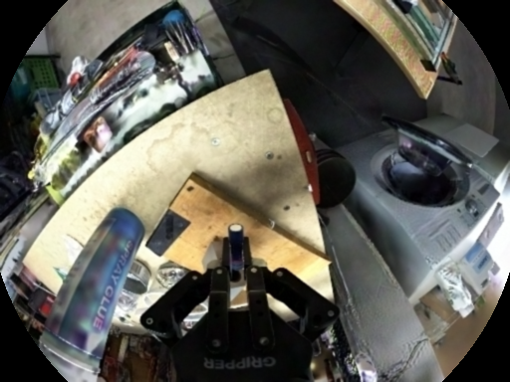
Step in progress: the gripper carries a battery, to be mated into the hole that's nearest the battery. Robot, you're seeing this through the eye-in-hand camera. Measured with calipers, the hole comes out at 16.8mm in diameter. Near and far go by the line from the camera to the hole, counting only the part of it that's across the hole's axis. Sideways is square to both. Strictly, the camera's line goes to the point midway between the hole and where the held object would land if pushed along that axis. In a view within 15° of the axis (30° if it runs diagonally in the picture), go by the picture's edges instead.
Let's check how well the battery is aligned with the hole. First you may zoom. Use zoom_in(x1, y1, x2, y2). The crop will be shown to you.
zoom_in(200, 200, 300, 300)
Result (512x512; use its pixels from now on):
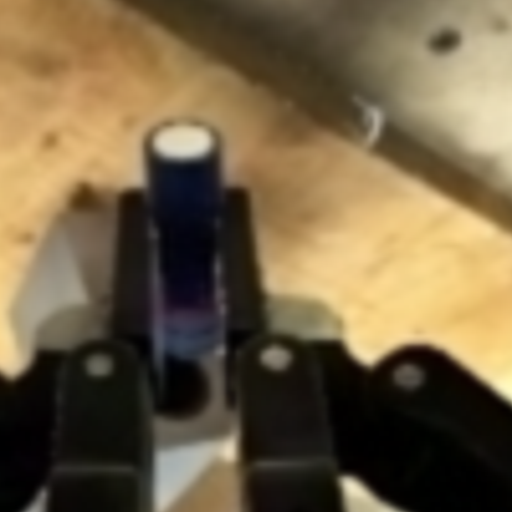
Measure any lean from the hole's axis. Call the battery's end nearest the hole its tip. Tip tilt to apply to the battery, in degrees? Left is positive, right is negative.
+25°
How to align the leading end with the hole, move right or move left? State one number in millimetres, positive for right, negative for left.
+1.0
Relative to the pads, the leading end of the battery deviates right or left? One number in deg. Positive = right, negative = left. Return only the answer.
-1
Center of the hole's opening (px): [166, 379]
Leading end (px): [191, 339]
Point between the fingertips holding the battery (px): [186, 225]
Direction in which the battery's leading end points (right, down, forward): [-0.02, 0.92, 0.40]
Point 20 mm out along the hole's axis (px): [204, 330]
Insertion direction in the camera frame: [-0.45, 0.78, 0.43]
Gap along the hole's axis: 17.2 mm
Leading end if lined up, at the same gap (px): [198, 338]
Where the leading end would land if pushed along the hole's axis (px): [160, 381]
